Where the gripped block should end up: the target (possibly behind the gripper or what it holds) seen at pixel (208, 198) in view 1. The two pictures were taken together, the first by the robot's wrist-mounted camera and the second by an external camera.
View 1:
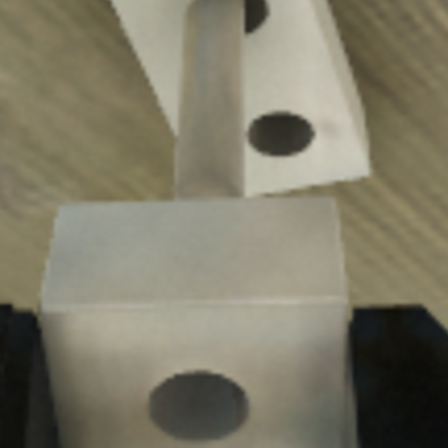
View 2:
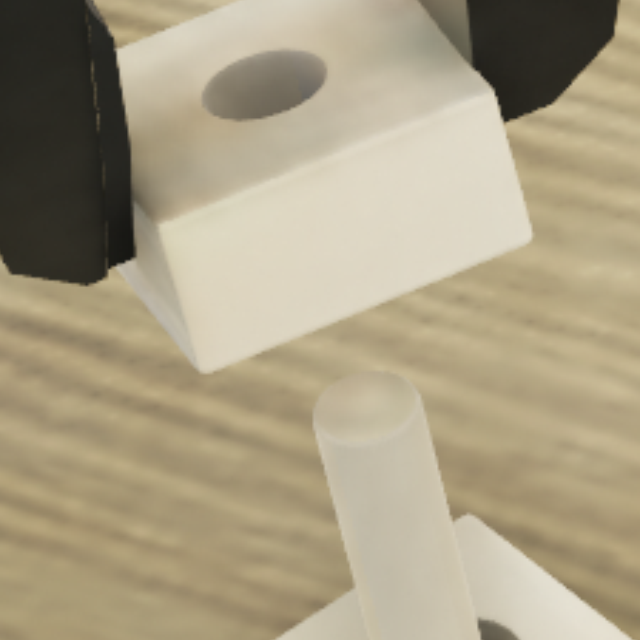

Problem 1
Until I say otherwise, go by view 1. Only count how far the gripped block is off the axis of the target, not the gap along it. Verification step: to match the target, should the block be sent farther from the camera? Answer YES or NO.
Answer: YES

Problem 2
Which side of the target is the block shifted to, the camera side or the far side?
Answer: The camera side, 4.0 mm.

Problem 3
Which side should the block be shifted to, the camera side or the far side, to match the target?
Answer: The far side, 4.0 mm.

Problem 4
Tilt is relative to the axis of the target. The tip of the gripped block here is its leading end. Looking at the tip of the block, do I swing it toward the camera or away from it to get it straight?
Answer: Toward
